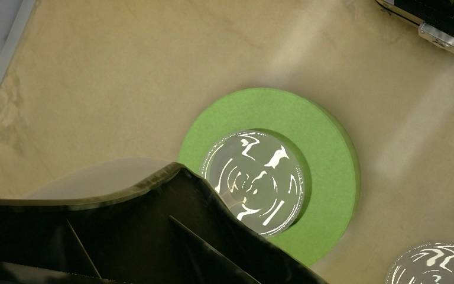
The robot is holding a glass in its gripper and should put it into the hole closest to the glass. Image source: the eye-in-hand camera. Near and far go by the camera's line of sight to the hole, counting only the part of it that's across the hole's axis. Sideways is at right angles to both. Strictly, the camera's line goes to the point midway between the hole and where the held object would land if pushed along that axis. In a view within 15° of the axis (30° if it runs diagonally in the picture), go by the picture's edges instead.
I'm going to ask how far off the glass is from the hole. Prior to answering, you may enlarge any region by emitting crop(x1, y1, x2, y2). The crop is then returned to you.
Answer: crop(110, 54, 340, 284)
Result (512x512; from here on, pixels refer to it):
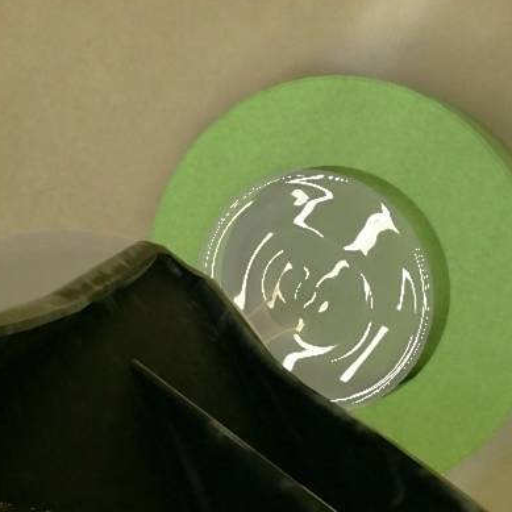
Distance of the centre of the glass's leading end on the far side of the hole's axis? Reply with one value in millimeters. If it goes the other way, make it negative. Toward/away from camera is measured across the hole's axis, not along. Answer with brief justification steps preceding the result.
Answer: Leading end at (312,291), hole at (330,286)
Gap along the axis ≈ 16.4 mm
Pushed straight in, it lands at (330,284)
Its miss has a component of 1.0 px to the near side
Scale that way ≈ 3.05 px/mm
Offset = 1.0 / 3.05 = 0.3 mm
So: -0.3
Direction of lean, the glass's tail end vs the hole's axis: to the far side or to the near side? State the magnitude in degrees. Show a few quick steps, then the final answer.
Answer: If it were straight, the glass would be seen about 22° from end-on
It's seen about 21° from end-on
Its tail end leans 22 - 21 = 1° to the near side, so its leading end points to the far side
So: Near side, 1 degree
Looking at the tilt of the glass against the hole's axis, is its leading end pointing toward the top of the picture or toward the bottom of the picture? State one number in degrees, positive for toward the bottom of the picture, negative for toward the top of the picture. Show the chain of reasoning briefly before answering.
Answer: Leading end at (312,291)
30 mm back along its center line: (278,314)
If it were straight, that would be at (272,306)
The difference has a component of 9.8 px toward the bottom of the picture
At about 3.8 px/mm, that's 9.8 / 3.8 = 2.6 mm
Its tail end leans asin(2.6 / 30) = 5° that way, so its leading end points toward the top of the picture
So: -5
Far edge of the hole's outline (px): (229,325)
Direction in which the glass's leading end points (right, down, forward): [0.35, -0.12, 0.93]
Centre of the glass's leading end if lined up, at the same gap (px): (311,293)
